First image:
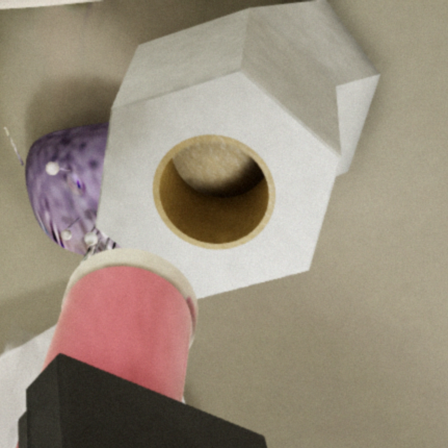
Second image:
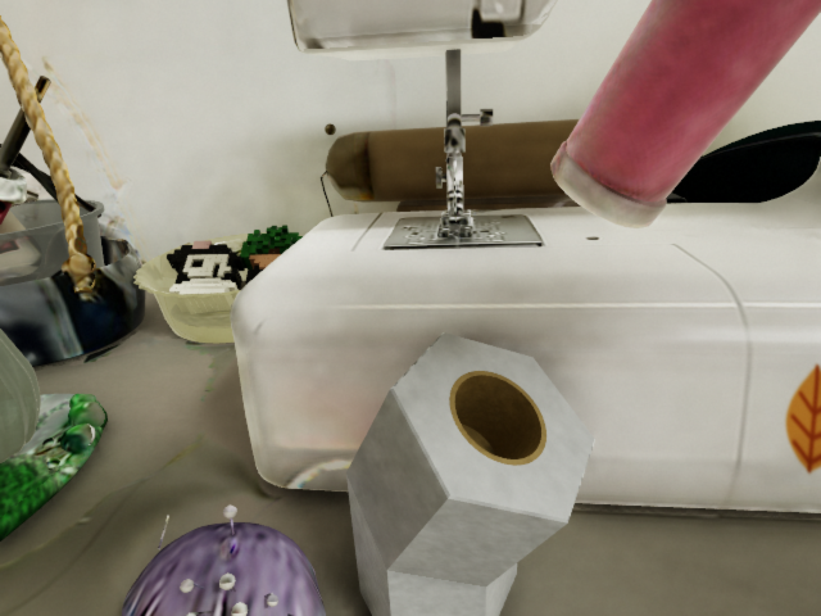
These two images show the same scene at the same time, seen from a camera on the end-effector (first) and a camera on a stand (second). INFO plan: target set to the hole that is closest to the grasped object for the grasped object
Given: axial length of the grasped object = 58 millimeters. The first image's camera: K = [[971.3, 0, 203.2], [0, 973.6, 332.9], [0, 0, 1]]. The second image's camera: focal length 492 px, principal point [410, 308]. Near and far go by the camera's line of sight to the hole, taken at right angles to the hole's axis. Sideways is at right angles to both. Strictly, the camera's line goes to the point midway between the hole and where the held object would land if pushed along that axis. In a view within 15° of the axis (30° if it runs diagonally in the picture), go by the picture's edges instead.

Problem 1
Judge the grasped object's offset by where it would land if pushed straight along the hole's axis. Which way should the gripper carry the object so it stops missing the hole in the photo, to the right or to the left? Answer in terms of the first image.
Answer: It should carry it to the right.

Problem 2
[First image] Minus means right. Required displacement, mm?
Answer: -10 mm

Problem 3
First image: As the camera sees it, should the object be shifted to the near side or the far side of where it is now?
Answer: the far side

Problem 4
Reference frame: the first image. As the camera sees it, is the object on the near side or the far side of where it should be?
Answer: the near side

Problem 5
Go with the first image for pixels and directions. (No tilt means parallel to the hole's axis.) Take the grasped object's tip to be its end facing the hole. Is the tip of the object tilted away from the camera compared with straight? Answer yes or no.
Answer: no

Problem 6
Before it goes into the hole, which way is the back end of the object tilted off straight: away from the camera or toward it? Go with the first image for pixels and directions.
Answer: The back end is tilted 2° away from the camera.

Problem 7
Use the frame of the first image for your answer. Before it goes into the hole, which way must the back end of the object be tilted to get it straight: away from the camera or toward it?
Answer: The back end must be tilted 2° toward the camera.
